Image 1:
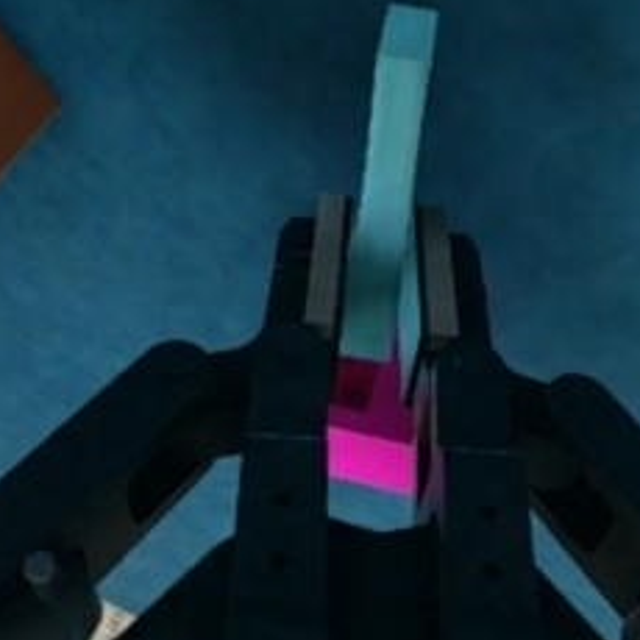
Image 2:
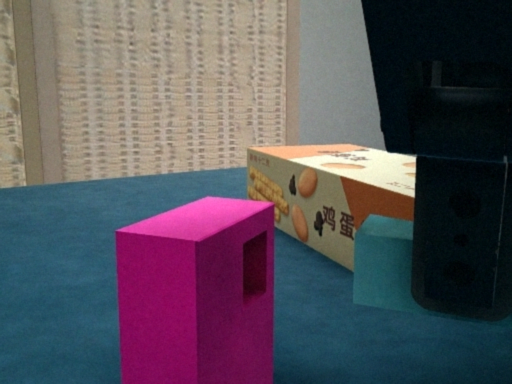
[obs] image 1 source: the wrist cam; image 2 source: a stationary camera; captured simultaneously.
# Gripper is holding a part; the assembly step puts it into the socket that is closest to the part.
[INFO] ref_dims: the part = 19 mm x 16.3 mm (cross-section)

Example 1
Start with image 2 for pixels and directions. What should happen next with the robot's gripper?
Roll the part 5 degrees clockwise, as seen from its back end. Shift the part 7.1 mm down in the image and 6.5 mm farther from the camera. Then guide it straight in.
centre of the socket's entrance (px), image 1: (343, 376)
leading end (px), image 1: (358, 325)
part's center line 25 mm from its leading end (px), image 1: (369, 246)
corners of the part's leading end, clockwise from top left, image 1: (330, 290), (398, 301), (389, 362), (316, 351)
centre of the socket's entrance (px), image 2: (255, 269)
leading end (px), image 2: (361, 257)
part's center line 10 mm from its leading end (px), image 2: (400, 262)
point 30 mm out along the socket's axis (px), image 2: (355, 283)
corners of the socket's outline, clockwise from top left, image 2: (242, 243), (266, 229), (266, 291), (243, 311)
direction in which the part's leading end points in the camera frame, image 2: [-0.91, -0.09, 0.40]
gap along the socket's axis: 32.4 mm
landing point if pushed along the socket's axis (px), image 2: (249, 243)
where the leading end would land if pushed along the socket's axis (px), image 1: (349, 405)
